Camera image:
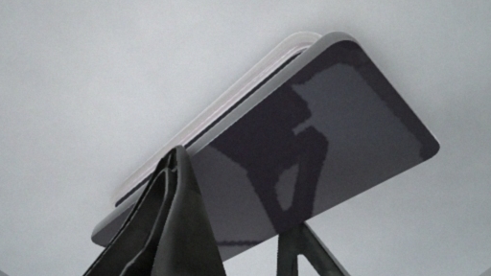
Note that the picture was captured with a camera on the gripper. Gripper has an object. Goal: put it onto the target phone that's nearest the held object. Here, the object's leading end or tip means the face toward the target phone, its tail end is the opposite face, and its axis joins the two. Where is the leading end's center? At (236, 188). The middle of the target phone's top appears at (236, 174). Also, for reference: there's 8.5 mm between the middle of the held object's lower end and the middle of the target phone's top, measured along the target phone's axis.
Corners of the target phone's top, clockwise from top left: (106, 208), (312, 36), (400, 132), (198, 242)
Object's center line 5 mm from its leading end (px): (236, 197)
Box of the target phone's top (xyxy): [106, 36, 400, 242]
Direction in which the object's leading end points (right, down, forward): [0.00, -0.60, 0.80]
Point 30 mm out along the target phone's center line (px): (241, 229)
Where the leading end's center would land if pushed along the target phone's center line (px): (234, 175)
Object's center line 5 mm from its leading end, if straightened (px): (237, 197)
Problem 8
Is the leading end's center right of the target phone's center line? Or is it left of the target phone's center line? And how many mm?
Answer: Left, 0.7 mm
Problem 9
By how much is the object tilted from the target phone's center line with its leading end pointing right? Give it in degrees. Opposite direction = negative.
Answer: 1.5
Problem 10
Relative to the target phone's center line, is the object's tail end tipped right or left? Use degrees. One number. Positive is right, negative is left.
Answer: -1.5
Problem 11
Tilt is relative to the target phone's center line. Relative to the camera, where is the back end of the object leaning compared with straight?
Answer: Toward the camera
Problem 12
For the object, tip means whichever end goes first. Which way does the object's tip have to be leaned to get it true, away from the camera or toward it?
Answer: Toward
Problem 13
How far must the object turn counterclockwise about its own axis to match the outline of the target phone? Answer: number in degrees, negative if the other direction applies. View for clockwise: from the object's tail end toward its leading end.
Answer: 0.3
